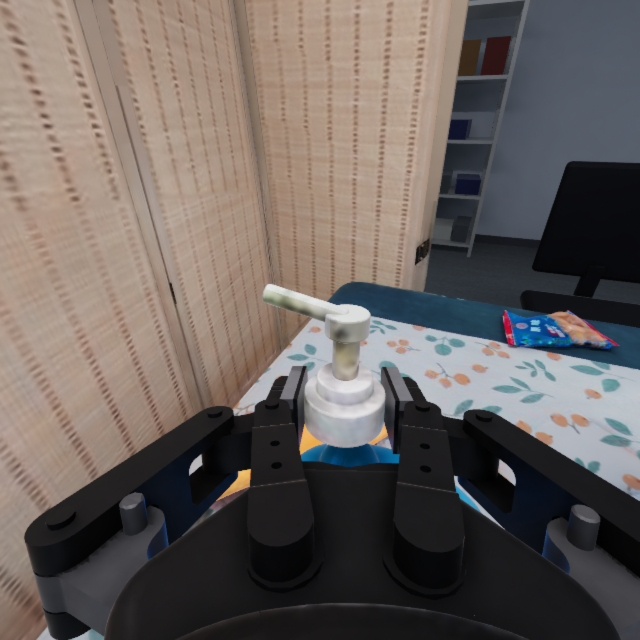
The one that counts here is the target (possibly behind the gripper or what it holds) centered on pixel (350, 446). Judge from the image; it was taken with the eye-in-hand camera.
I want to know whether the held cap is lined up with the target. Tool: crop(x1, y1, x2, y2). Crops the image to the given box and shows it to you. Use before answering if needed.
crop(280, 340, 430, 490)
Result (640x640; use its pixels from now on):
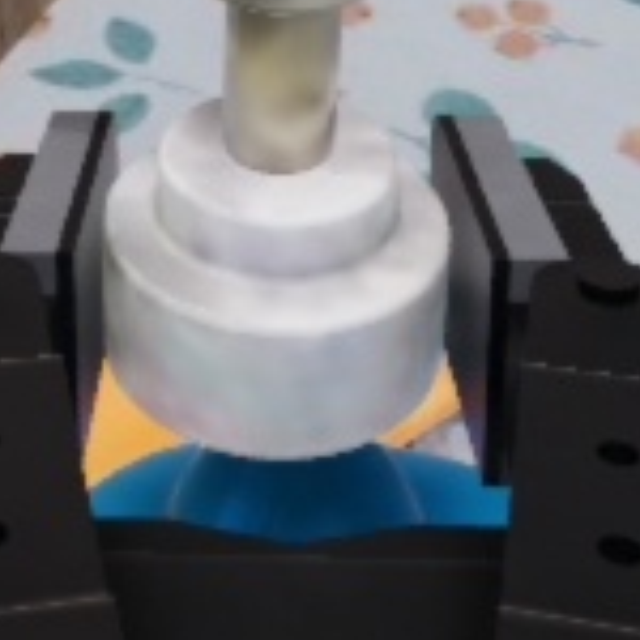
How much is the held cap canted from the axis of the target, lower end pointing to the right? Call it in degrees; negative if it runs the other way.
0
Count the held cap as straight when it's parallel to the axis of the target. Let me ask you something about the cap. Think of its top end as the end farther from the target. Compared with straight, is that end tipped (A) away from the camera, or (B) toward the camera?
A
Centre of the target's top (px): (300, 456)
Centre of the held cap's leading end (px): (270, 338)
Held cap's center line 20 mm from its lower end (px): (277, 181)
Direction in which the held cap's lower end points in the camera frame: [-0.01, 0.91, 0.41]
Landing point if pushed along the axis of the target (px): (265, 453)
